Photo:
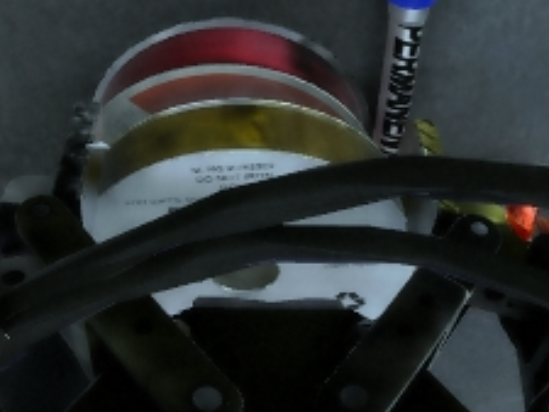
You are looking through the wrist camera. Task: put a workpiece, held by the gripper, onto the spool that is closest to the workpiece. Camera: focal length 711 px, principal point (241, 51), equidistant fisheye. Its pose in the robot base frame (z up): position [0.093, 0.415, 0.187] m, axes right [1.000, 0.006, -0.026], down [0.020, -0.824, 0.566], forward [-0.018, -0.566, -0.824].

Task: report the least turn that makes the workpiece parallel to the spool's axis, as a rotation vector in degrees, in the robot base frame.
[-2, -1, 0]
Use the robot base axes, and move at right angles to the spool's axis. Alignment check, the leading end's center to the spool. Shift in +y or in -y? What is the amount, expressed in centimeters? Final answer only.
-y, 0.13 cm
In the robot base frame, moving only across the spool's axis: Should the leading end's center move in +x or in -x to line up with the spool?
-x
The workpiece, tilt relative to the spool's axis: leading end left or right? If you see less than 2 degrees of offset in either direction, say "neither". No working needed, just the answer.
neither
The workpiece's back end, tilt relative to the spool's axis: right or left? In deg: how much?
Right, 1 degree
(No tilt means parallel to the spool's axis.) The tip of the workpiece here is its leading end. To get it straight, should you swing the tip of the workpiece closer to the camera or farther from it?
farther
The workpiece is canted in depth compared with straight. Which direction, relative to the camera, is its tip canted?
Toward the camera
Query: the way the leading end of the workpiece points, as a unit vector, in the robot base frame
[-0.02, 0.04, -1.00]
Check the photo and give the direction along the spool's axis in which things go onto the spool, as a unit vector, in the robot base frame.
[0.00, 0.00, -1.00]
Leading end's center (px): (241, 218)
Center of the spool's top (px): (225, 191)
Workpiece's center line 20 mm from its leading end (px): (240, 271)
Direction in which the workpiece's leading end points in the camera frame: [0.01, -0.59, 0.80]
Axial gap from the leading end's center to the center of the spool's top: 1.32 cm
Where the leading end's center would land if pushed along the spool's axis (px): (242, 188)
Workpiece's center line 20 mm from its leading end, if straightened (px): (239, 269)
